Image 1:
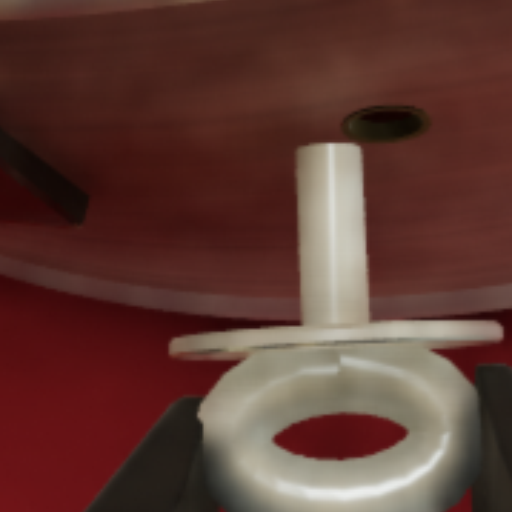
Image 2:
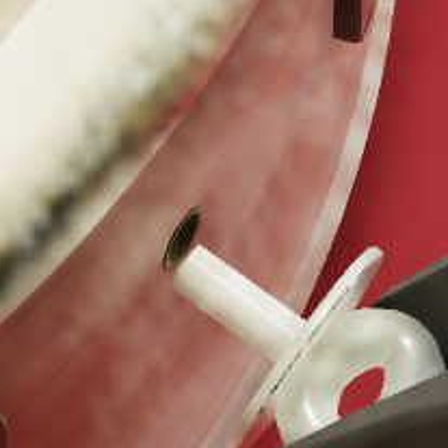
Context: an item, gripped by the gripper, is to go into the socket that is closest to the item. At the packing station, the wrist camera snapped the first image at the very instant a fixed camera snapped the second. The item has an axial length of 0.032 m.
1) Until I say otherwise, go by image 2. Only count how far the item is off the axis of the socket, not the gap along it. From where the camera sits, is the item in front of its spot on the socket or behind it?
in front
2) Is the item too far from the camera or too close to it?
Too close to the camera, by 5.1 mm.
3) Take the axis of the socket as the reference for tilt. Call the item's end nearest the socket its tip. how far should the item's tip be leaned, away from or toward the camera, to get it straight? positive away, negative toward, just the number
+8.8°
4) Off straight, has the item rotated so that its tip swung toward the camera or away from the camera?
Toward the camera
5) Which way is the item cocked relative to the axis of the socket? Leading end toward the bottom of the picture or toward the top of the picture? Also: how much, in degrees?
up, 7.9°
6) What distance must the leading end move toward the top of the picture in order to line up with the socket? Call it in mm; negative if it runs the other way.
2.5
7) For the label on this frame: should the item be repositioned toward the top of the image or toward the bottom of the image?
Top
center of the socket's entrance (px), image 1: (386, 127)
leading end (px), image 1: (328, 149)
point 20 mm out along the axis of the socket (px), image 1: (402, 355)
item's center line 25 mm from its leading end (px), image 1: (341, 457)
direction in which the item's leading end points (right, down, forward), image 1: [-0.05, -0.96, 0.27]
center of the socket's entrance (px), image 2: (184, 240)
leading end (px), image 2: (184, 265)
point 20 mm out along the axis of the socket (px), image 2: (343, 323)
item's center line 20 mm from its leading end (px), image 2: (335, 374)
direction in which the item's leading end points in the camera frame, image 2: [-0.81, -0.58, 0.09]
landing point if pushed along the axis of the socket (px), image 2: (162, 254)
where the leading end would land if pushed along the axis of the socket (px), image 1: (326, 119)
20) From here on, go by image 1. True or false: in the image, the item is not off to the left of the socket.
False
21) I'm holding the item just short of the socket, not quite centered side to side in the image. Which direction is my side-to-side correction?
Rightward.
